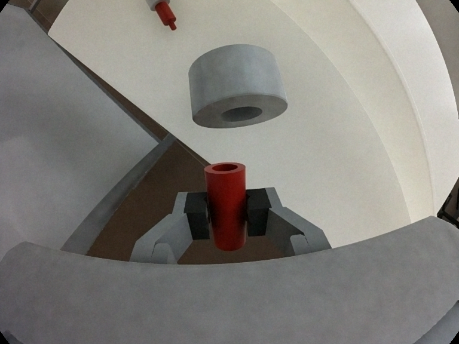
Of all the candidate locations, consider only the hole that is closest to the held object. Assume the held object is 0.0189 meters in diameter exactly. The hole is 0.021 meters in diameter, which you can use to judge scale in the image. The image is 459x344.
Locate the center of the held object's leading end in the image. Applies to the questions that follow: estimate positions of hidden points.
x=224, y=167
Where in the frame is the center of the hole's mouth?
x=240, y=114
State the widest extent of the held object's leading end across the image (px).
41 px
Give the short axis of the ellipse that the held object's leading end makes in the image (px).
11 px
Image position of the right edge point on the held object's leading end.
x=245, y=166
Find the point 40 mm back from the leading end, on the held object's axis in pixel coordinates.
x=229, y=238
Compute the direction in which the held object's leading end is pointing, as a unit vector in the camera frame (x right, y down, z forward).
[-0.05, -0.95, -0.29]
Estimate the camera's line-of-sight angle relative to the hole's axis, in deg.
72°
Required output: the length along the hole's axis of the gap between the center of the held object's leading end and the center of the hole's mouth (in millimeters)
24.1 mm
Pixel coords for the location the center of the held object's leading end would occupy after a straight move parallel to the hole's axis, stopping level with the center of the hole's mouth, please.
x=217, y=117
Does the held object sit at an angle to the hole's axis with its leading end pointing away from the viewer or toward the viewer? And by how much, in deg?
toward, 19°
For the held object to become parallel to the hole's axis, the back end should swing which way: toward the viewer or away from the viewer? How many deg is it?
toward, 19°
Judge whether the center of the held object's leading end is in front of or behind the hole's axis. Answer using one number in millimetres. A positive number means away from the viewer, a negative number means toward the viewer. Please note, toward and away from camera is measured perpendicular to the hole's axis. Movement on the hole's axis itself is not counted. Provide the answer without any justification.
-1.2
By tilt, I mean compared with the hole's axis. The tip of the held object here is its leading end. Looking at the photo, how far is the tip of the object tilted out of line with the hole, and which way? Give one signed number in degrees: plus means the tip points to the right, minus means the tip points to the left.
6°
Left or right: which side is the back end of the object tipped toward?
Left
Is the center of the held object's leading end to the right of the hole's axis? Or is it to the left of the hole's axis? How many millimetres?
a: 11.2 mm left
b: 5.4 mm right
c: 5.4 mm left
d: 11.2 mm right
a
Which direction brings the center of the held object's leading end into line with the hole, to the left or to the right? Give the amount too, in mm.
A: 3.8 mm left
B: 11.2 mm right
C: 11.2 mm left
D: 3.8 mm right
B
